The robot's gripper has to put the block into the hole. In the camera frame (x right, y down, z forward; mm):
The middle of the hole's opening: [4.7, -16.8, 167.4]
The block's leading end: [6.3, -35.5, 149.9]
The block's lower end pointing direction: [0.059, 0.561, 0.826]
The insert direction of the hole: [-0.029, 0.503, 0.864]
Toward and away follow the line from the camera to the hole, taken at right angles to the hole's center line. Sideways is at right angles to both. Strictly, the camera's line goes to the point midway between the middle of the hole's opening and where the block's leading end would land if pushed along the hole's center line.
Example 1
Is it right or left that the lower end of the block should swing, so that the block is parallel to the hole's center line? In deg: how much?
5 degrees left
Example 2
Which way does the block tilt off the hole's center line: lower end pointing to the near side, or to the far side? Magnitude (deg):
4 degrees to the near side
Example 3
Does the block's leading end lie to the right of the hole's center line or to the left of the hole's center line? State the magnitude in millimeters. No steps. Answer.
0.2 mm right
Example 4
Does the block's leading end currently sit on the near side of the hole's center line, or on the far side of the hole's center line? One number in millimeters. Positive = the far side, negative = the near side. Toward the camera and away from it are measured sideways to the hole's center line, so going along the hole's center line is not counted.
+7.4
